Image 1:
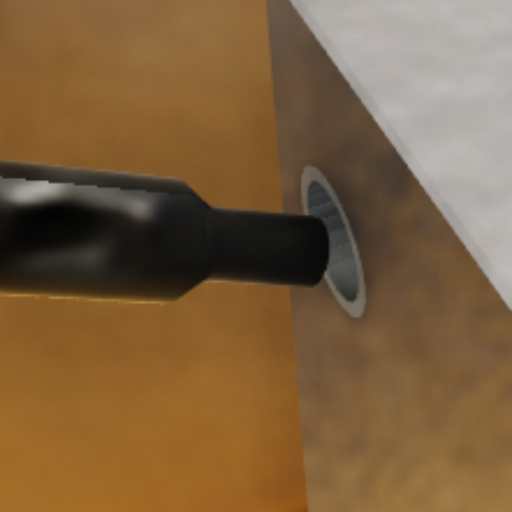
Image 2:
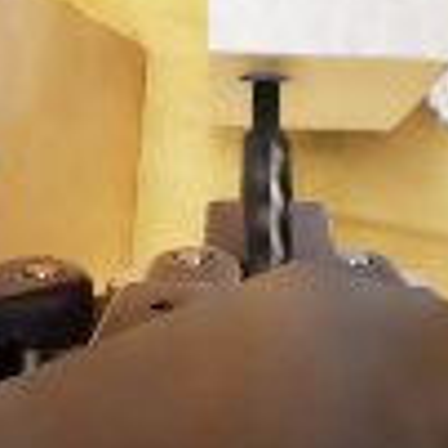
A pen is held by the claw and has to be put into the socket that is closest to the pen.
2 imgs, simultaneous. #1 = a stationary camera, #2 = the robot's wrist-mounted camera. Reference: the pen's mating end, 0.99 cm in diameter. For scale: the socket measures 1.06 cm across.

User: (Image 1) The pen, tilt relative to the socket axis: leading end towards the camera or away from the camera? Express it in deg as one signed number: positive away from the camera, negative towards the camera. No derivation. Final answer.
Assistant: 19
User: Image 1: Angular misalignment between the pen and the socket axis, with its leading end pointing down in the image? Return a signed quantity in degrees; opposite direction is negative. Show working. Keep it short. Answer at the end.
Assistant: Leading end at [310, 251]
20 mm back along its center line: [87, 234]
If it were straight, that would be at [79, 329]
The difference has a component of 86.0 px up in the image
At about 12.85 px/mm, that's 86.0 / 12.85 = 6.7 mm
Its back end leans asin(6.7 / 20) = 20° that way, so its leading end points down in the image
So: 20
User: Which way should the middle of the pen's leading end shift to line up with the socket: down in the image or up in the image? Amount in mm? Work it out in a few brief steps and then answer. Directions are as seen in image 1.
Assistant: Leading end at [310, 251], socket at [332, 241]
Gap along the axis ≈ 2.0 mm
Pushed straight in, it lands at [332, 244]
Its miss has a component of 2.6 px down in the image
Scale that way ≈ 11.99 px/mm
Offset = 2.6 / 11.99 = 0.2 mm
So: up, 0.2 mm
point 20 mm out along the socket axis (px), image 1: [102, 318]
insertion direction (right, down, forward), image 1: [0.90, -0.31, 0.30]
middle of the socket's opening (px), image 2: [265, 78]
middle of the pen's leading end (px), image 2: [265, 88]
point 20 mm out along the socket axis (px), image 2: [266, 184]
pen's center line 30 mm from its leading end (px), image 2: [266, 228]
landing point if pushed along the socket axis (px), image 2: [265, 78]
